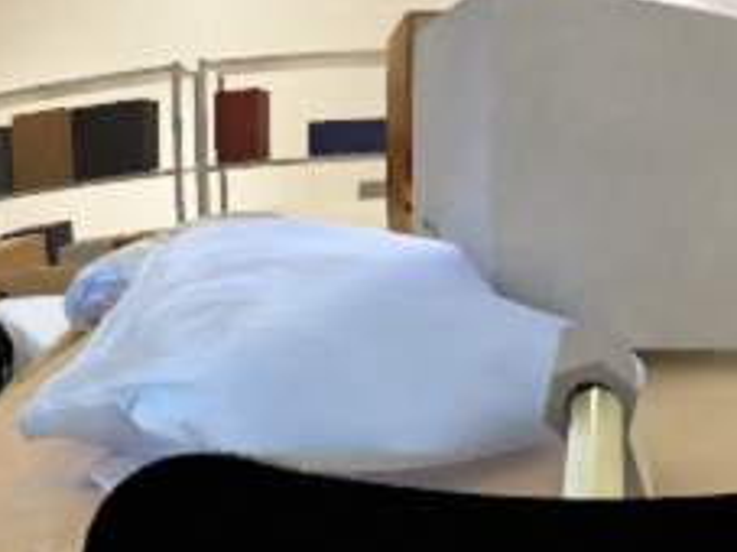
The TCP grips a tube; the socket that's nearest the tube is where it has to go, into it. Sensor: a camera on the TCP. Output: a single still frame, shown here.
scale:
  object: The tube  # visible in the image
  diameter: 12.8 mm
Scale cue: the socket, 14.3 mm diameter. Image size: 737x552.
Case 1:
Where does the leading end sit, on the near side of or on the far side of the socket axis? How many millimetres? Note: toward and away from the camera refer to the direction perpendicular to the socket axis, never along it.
Far side, 0.1 mm
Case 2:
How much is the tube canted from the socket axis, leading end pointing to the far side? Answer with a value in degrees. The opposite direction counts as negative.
-9.1
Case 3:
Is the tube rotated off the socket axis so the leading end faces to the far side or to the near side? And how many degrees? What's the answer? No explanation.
Near side, 9.1 degrees
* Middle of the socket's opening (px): [590, 407]
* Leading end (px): [596, 411]
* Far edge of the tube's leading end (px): [596, 432]
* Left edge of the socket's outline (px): [562, 407]
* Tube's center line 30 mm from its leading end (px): [593, 474]
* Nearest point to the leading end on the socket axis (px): [590, 410]
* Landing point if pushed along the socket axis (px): [596, 408]
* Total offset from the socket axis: 1.6 mm
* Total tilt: 9.2 degrees
